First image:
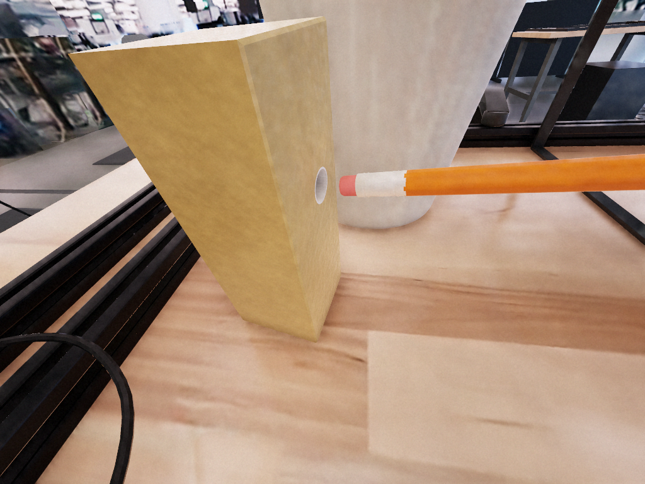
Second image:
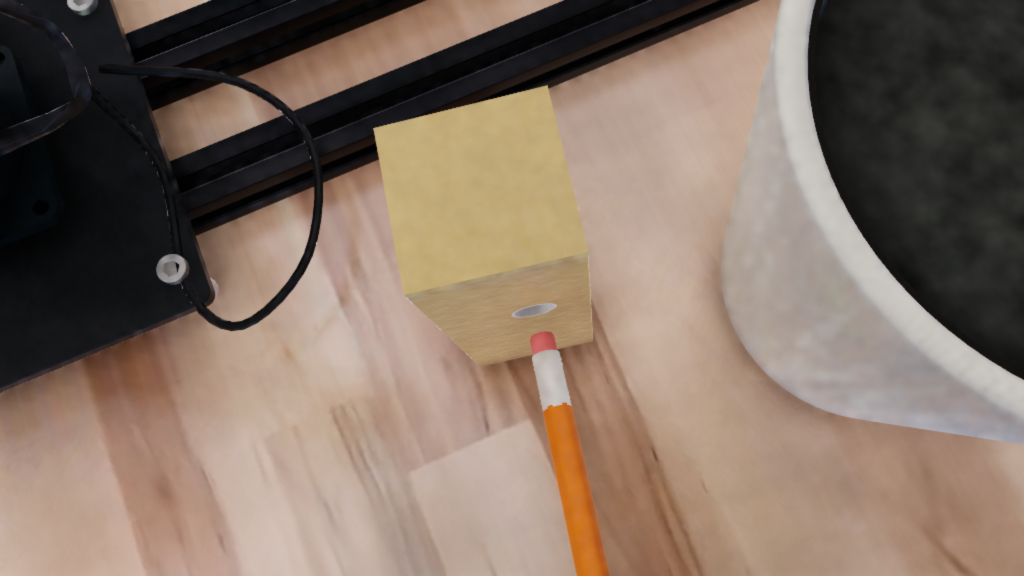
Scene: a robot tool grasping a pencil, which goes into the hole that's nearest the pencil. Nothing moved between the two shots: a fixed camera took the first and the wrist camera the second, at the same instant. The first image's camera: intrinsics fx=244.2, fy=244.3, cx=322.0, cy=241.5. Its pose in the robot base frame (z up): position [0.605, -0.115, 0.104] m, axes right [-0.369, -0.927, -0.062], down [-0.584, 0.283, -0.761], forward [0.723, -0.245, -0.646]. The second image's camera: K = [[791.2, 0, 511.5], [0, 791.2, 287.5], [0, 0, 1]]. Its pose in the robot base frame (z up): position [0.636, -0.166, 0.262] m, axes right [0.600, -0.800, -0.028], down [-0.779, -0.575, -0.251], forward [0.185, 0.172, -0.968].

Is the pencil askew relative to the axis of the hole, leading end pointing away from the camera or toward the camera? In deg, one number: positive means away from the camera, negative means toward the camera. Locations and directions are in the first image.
6
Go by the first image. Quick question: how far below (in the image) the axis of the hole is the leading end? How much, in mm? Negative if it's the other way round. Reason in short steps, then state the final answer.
Leading end at (341, 186), hole at (321, 185)
Gap along the axis ≈ 6.5 mm
Pushed straight in, it lands at (321, 184)
Its miss has a component of 1.7 px up in the image
Scale that way ≈ 3.2 px/mm
Offset = 1.7 / 3.2 = 0.5 mm
=> -0.5
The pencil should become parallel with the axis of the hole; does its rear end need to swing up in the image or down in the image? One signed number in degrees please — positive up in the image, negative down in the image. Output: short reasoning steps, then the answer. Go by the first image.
Leading end at (341, 186)
50 mm back along its center line: (547, 176)
If it were straight, that would be at (531, 207)
The difference has a component of 31.3 px up in the image
At about 4.41 px/mm, that's 31.3 / 4.41 = 7.1 mm
Its rear end leans asin(7.1 / 50) = 8° that way, so its leading end points down in the image
=> -8
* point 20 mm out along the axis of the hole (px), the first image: (384, 192)
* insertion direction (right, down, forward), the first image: [-0.94, -0.17, 0.29]
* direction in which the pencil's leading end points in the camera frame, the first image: [-0.91, -0.05, 0.41]
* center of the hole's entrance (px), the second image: (534, 310)
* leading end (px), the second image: (541, 334)
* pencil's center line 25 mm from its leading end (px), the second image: (562, 431)
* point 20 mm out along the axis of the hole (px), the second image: (551, 388)
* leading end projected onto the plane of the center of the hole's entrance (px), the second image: (535, 309)
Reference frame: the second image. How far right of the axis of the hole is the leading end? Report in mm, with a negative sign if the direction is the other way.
0.4
